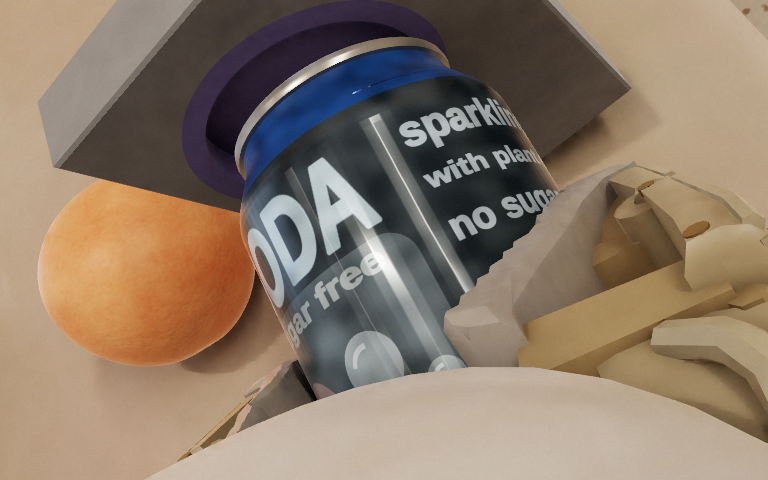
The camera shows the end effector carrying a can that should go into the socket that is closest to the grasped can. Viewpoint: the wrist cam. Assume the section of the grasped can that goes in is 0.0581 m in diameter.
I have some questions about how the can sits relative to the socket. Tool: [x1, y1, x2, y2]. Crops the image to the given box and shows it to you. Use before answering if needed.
[110, 0, 510, 400]
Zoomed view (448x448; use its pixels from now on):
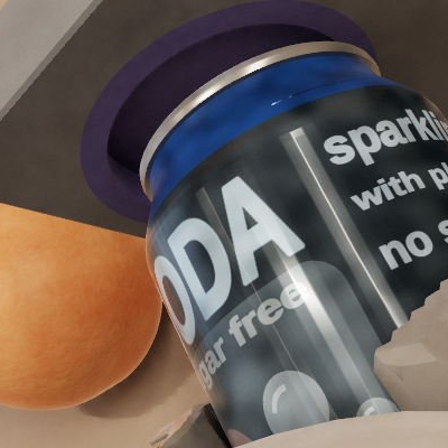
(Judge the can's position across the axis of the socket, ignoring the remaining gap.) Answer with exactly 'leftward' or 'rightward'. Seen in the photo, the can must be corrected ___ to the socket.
leftward
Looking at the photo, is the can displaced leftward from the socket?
No
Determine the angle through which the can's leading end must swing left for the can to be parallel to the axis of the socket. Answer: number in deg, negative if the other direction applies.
-2
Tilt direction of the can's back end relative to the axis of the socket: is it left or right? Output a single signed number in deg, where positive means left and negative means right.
-2
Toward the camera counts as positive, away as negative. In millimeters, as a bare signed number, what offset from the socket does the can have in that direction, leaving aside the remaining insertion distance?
11.1
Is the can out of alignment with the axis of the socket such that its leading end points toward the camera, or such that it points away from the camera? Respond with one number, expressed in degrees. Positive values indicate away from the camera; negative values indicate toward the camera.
-9
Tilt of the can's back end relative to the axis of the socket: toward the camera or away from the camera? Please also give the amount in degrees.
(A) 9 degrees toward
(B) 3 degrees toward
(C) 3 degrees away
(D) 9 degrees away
D
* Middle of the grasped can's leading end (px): (261, 130)
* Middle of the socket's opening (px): (237, 129)
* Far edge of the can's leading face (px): (282, 179)
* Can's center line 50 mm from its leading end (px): (373, 339)
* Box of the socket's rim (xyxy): [107, 23, 356, 212]
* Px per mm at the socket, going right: 4.4
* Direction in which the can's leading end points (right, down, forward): [-0.44, -0.85, 0.30]
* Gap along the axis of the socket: 11.7 mm
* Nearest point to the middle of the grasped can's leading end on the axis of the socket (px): (255, 167)
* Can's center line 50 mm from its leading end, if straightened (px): (361, 332)
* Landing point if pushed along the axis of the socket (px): (241, 91)
